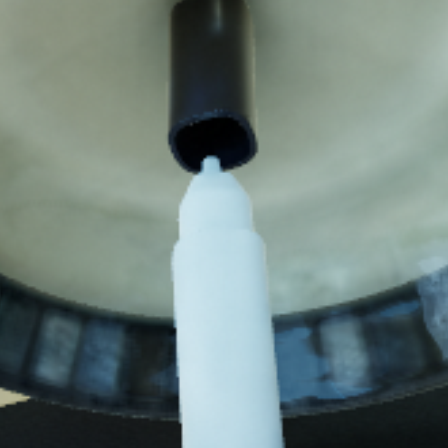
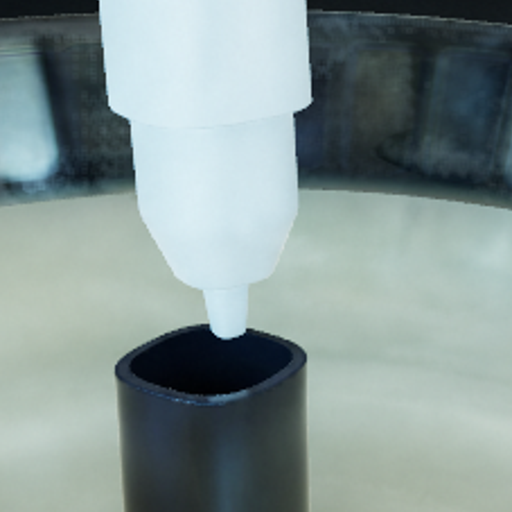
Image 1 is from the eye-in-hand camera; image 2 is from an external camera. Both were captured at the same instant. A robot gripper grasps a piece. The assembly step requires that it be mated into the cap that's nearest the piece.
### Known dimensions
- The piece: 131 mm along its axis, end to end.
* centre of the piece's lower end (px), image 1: [210, 159]
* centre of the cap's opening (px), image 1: [212, 144]
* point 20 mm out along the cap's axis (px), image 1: [214, 222]
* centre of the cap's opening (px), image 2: [212, 361]
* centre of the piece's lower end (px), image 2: [229, 337]
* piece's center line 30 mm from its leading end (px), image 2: [207, 54]
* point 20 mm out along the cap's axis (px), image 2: [204, 178]
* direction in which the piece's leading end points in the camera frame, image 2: [0.00, 0.94, 0.33]
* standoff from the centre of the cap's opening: 2 mm
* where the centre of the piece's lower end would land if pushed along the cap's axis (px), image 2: [230, 357]
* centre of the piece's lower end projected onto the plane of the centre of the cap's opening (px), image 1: [210, 150]

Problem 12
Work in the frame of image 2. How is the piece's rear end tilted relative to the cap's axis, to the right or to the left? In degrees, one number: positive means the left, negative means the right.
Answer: 2

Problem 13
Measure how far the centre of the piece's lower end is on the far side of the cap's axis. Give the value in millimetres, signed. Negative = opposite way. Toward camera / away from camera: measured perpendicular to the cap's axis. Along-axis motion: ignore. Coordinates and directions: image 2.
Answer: 1
